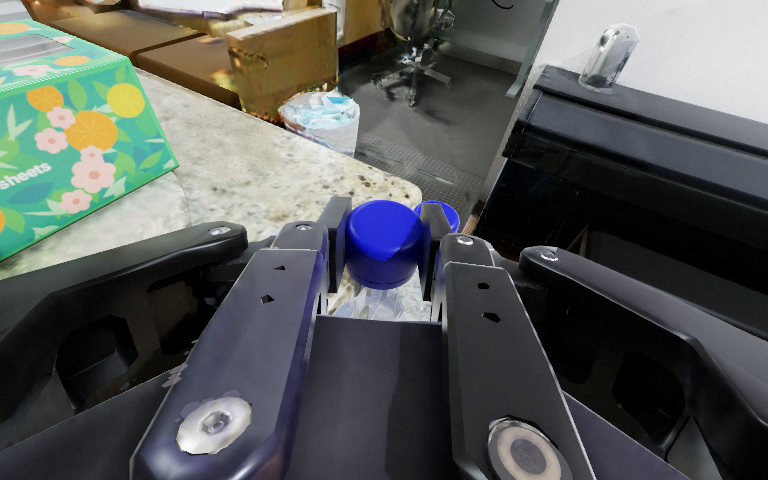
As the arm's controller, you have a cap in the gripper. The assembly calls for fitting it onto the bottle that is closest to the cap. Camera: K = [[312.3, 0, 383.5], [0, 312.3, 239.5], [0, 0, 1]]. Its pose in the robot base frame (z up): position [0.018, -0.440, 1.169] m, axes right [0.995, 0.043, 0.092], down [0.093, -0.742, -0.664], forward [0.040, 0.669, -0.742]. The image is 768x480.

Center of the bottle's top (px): [379, 305]
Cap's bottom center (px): [380, 259]
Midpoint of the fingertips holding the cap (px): [384, 226]
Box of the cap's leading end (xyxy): [343, 232, 416, 290]
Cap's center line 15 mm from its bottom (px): [384, 233]
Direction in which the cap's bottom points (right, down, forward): [-0.10, 0.66, 0.74]
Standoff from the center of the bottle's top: 31 mm
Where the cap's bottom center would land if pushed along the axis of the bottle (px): [375, 299]
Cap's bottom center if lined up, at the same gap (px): [385, 265]
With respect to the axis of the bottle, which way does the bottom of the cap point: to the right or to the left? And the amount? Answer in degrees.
0°
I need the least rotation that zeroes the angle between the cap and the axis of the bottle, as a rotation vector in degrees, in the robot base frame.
[0, 0, 0]
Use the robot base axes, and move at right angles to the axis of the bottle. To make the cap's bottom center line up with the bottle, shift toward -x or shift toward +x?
+x
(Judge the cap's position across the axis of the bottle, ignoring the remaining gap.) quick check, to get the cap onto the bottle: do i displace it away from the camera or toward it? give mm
toward the camera, 3 mm
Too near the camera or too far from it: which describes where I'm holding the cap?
Too far from it.
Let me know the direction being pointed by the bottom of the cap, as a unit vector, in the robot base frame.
[0.00, 0.00, -1.00]
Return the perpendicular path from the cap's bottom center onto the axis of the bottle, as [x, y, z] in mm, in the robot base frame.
[2.1, -2.8, 0.0]
